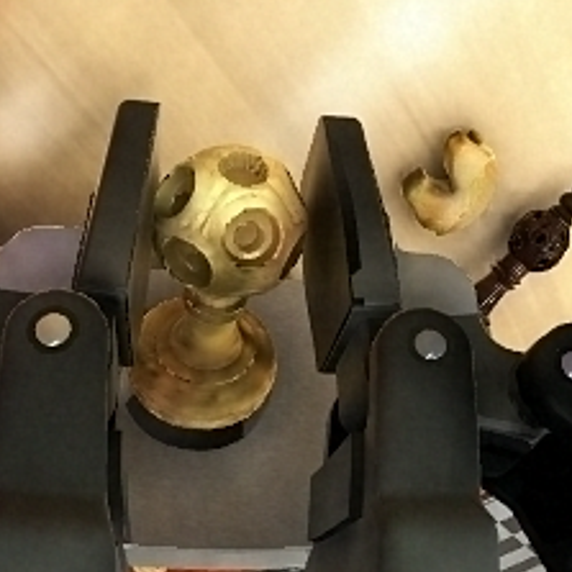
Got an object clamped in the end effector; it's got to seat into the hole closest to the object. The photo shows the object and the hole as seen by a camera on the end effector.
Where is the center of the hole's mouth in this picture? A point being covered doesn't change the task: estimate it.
(196, 380)
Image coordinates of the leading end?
(199, 370)
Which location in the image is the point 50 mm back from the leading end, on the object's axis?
(235, 203)
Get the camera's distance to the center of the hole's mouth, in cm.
13.7 cm
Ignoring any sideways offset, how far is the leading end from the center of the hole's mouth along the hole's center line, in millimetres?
4.7 mm
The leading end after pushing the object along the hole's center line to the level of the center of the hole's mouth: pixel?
(197, 378)
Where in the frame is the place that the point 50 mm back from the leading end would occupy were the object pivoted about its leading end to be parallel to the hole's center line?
(242, 233)
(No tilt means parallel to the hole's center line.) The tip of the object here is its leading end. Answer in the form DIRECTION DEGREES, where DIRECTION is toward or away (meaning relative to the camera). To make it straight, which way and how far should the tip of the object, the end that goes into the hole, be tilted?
away 7
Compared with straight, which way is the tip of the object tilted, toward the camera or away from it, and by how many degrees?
Toward the camera, 7°
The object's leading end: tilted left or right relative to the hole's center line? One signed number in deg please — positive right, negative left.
3
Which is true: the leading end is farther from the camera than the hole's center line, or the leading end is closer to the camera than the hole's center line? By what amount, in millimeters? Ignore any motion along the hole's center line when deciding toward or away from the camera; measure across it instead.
farther, 0.4 mm
